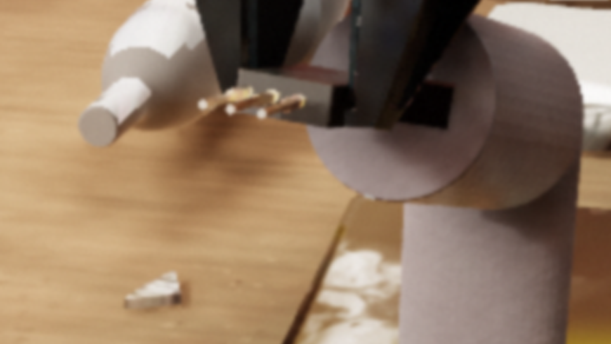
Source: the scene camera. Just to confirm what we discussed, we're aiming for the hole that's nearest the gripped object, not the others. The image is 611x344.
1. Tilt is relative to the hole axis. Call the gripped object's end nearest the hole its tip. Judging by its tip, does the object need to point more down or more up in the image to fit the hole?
down
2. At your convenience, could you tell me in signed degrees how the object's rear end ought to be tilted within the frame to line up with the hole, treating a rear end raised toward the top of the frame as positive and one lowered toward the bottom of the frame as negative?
+6°
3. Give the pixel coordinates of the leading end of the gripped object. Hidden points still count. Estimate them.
(350, 92)
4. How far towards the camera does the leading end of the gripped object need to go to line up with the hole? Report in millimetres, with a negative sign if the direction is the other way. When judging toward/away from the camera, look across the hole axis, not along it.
3.5
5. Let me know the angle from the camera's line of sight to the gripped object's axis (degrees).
22
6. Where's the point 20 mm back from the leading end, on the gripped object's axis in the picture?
(277, 100)
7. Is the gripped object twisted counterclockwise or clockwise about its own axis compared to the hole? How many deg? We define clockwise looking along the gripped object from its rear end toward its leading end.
2 degrees clockwise
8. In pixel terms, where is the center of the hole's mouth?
(397, 98)
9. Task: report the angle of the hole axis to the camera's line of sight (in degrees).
21
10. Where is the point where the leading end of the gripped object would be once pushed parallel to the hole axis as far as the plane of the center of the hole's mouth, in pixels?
(367, 96)
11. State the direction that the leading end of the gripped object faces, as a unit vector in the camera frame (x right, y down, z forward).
[0.46, -0.15, 0.88]
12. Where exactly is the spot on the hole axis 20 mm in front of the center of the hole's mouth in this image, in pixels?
(330, 84)
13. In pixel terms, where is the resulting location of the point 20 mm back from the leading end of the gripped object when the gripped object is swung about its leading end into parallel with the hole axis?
(278, 78)
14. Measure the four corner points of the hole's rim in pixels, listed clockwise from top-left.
(348, 68), (455, 83), (447, 129), (341, 112)
